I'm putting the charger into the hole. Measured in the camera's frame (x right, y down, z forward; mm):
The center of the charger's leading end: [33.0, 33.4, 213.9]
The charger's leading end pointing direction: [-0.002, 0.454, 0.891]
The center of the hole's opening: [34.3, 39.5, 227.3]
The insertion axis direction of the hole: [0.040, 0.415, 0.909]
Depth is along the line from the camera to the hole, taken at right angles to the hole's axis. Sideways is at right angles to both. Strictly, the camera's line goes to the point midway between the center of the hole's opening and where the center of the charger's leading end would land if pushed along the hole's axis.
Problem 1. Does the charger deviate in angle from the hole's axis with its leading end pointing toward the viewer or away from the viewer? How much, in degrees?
Toward, 3 degrees
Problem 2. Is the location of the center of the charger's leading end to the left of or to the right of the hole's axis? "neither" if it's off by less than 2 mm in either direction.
neither
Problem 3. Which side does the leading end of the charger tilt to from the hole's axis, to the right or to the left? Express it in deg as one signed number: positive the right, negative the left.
-1
